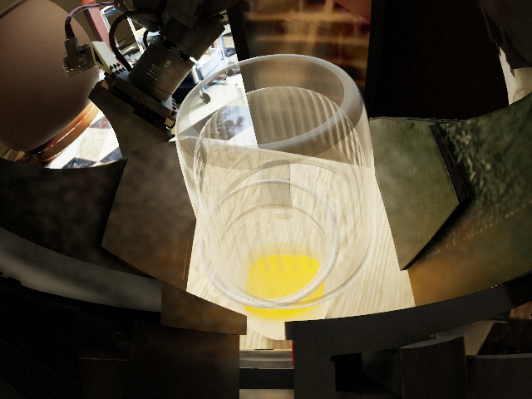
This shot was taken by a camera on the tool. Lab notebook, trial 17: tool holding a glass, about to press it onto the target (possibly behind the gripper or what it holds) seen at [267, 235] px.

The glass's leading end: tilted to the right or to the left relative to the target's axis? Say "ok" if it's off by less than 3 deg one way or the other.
ok
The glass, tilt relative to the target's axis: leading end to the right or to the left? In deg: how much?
1 deg right
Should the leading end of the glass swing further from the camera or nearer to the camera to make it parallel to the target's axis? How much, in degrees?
1 deg further
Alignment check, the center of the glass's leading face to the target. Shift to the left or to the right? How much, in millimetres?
12.9 mm left
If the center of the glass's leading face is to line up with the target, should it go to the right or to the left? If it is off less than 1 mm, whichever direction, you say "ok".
Left
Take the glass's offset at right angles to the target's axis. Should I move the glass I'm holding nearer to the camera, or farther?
I should move it nearer.
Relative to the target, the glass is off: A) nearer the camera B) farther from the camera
B
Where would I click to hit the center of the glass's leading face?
(290, 224)
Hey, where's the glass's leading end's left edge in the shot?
(208, 242)
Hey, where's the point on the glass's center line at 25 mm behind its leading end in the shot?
(284, 196)
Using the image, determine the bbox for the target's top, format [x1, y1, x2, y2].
[198, 178, 339, 308]
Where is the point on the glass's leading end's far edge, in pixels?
(274, 163)
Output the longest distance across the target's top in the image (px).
142
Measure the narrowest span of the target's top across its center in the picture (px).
127
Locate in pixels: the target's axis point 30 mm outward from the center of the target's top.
(257, 205)
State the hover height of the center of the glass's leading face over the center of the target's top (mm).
2.5
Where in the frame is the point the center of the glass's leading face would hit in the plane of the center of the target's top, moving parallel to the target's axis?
(290, 226)
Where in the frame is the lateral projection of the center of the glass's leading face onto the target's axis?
(266, 233)
